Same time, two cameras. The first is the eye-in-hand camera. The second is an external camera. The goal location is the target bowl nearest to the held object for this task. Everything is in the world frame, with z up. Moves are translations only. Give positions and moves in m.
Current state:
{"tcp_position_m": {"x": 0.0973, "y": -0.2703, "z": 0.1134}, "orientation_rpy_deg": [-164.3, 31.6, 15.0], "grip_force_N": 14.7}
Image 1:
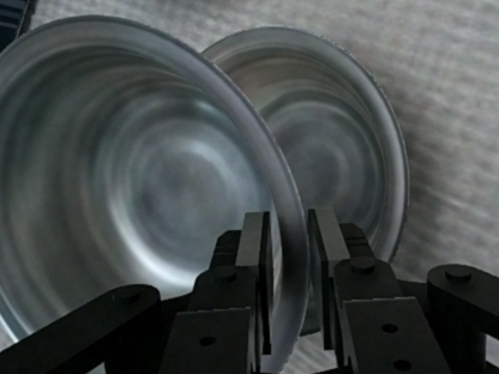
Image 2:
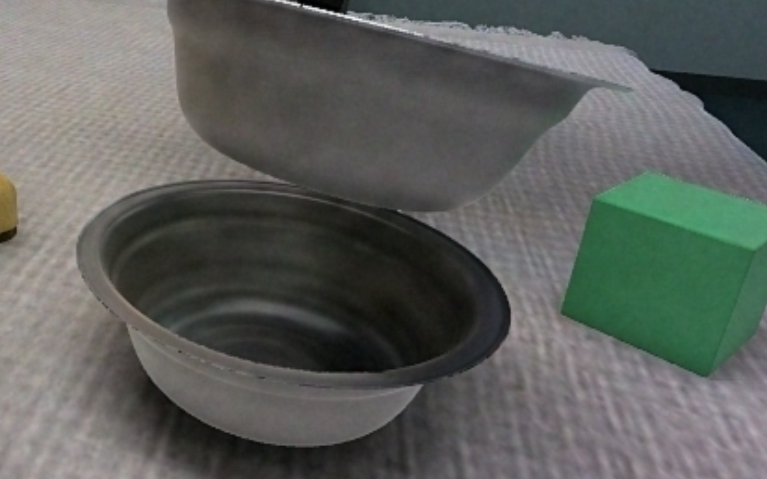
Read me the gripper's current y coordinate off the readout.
-0.2703 m

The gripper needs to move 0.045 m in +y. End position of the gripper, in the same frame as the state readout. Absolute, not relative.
{"x": 0.0973, "y": -0.2253, "z": 0.1134}

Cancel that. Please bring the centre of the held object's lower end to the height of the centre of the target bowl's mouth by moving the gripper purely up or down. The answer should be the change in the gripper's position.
{"x": 0.0000, "y": 0.0000, "z": -0.0346}

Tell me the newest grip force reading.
14.7 N
